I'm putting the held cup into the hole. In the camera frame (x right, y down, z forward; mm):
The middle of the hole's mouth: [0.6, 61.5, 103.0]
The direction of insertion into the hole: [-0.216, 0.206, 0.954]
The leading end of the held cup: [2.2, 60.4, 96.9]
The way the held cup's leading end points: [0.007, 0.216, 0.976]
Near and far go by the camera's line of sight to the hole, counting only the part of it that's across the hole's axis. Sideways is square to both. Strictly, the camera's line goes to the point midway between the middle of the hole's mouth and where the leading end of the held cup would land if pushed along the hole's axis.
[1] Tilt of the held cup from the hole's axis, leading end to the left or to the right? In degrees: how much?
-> Right, 11°
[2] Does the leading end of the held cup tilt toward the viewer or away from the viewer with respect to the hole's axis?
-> Away
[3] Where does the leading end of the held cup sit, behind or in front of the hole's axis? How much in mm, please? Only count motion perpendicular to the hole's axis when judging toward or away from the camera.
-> 0 mm
